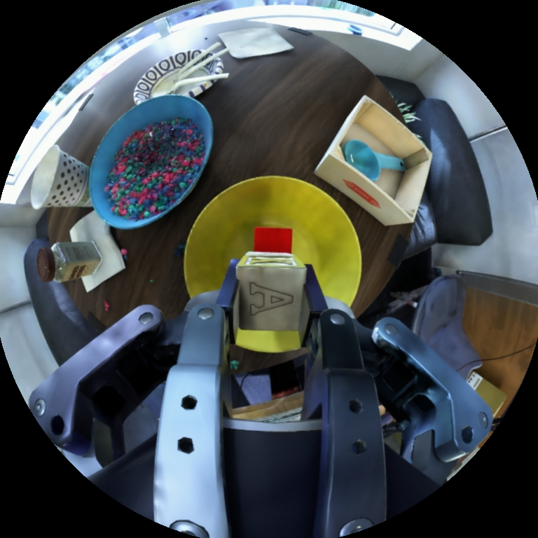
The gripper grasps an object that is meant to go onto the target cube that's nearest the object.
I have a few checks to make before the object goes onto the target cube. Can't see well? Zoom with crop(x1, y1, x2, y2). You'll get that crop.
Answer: crop(220, 220, 320, 320)
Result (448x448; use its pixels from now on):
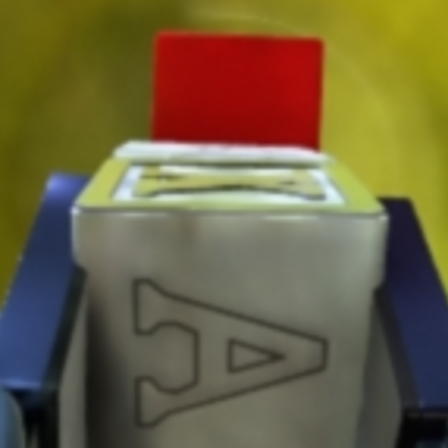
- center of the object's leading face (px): (223, 274)
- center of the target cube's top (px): (221, 262)
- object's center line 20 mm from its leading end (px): (226, 330)
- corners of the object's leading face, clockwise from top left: (108, 156), (342, 159), (330, 381), (113, 379)
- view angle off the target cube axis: 10.7°
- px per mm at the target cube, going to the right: 7.4
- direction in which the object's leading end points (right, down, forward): [-0.01, -0.24, 0.97]
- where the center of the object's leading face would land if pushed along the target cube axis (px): (221, 265)

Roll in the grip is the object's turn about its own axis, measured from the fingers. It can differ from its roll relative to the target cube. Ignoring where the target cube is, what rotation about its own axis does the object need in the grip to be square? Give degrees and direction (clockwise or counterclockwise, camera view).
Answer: 3.1° clockwise

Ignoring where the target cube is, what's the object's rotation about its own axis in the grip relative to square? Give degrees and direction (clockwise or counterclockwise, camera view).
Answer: 3.1° counterclockwise

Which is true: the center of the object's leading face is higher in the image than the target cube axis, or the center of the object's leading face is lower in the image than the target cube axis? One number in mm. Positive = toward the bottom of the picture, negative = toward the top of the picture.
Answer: 0

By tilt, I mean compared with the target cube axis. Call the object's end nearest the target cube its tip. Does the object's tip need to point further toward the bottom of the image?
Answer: Yes

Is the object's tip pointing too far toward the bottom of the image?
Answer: No

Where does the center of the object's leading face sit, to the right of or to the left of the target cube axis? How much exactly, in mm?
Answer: 0 mm

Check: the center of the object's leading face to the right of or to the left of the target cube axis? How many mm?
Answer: 0 mm

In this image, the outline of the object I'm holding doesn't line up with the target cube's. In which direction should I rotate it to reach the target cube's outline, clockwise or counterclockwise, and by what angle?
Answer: Clockwise, 1.8°.

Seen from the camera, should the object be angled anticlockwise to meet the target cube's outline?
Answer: No
